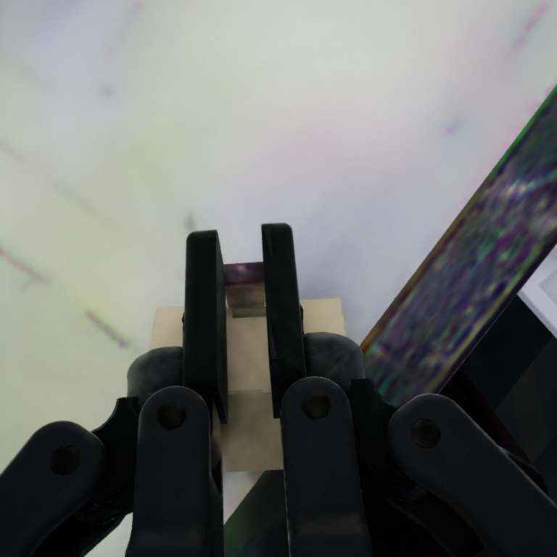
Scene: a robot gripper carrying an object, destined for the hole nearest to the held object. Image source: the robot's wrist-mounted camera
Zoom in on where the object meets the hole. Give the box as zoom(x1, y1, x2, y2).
zoom(160, 180, 320, 340)
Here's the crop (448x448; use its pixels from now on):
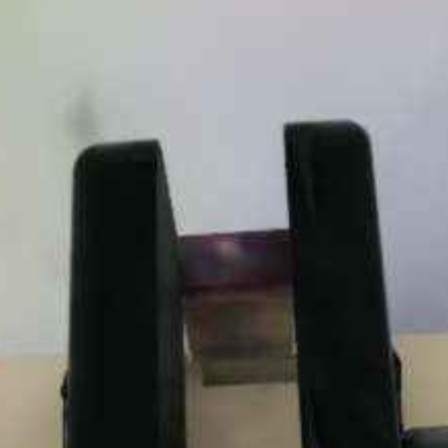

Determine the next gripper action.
Tilt the object's rear end 24° away from the camera, pivoting on its leading end. Twist it 3° clockwise, as seen from its rear end. Move the object 1.6 mm right and 2.2 mm toward the camera. Then push it straight in.

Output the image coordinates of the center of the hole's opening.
[261, 371]

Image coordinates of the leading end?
[242, 352]

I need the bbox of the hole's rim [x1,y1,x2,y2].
[200, 356, 322, 387]

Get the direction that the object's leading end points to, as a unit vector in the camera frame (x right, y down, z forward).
[-0.01, 0.47, 0.88]

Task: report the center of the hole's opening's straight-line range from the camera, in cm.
16.3 cm

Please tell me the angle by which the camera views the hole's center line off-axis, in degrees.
49°

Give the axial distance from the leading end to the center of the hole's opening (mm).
0.8 mm

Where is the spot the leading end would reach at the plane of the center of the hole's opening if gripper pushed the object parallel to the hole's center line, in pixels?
[242, 358]
